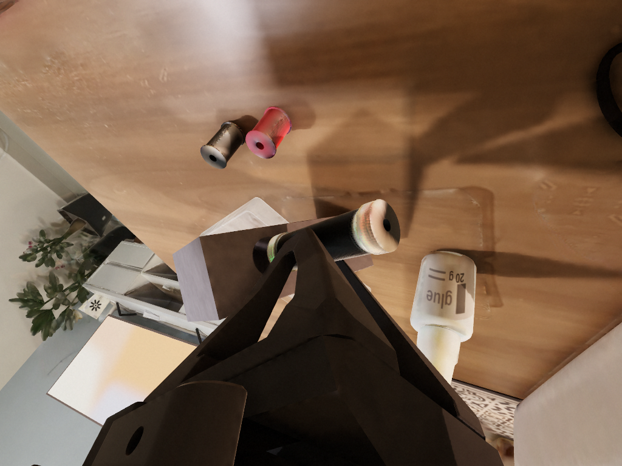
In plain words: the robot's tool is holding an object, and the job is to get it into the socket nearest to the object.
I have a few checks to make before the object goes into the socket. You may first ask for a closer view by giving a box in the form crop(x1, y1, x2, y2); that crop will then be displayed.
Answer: crop(220, 150, 410, 340)
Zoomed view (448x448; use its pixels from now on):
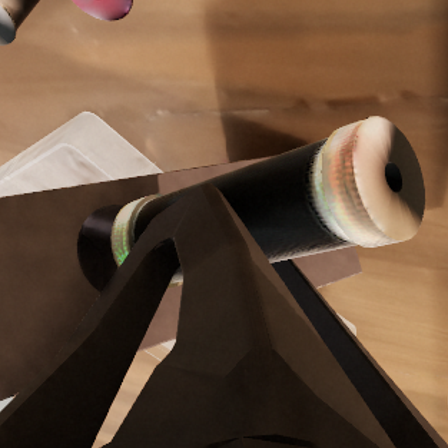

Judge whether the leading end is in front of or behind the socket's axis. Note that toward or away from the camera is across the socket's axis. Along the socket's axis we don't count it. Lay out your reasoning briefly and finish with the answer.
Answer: Leading end at (146, 245), socket at (120, 251)
Gap along the axis ≈ 5.6 mm
Pushed straight in, it lands at (133, 250)
Its miss has a component of 12.4 px away from the viewer
Scale that way ≈ 3.77 px/mm
Offset = 12.4 / 3.77 = 3.3 mm
Final answer: Behind

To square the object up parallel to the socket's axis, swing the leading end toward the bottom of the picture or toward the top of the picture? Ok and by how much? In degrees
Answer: Down, 2°

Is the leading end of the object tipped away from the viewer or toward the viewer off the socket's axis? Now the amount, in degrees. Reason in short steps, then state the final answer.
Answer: If it were straight, the object would be seen about 35° from end-on
It's seen about 41° from end-on
Its tail end leans 41 - 35 = 6° away from the viewer, so its leading end points toward the viewer
Final answer: Toward, 6°
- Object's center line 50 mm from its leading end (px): (332, 193)
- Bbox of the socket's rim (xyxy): [77, 204, 160, 299]
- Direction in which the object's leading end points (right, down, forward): [-0.70, 0.22, 0.68]
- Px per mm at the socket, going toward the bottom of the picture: 4.5
